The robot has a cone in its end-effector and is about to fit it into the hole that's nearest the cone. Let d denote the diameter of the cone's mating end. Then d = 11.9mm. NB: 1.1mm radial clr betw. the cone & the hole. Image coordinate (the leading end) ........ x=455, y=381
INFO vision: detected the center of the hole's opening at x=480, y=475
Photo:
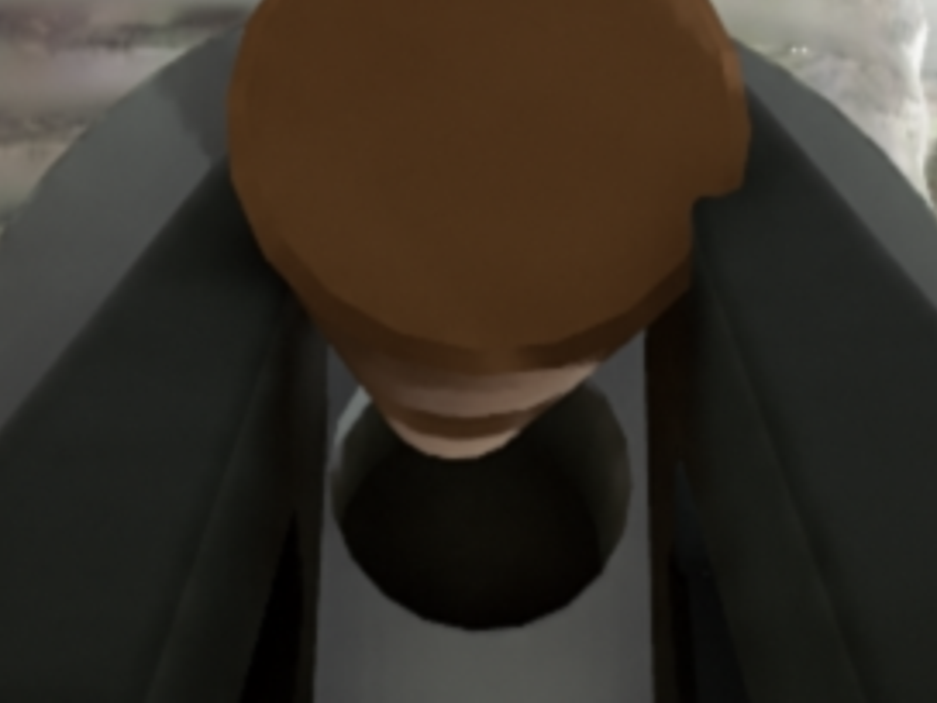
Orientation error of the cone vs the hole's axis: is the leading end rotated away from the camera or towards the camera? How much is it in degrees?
Away, 3°

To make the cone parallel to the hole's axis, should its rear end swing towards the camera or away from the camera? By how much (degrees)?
Away, 3°

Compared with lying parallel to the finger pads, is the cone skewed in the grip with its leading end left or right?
Left

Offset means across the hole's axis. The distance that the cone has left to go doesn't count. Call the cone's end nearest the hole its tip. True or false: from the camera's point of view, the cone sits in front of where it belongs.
False

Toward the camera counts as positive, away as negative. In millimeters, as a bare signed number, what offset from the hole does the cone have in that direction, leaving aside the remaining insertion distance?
-4.1

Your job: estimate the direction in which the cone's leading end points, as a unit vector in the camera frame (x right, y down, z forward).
[-0.01, 0.41, 0.91]

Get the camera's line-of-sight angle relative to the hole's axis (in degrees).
14°

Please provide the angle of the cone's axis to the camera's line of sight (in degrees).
13°

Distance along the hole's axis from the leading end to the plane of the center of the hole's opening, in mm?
Hard to tell from nearly end-on: probably 0 to 11 mm. A look from the side would settle it.

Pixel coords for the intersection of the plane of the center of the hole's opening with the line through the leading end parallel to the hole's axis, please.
x=454, y=385

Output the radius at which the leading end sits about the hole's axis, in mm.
4.5 mm

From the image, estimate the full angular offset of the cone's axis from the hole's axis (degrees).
3°
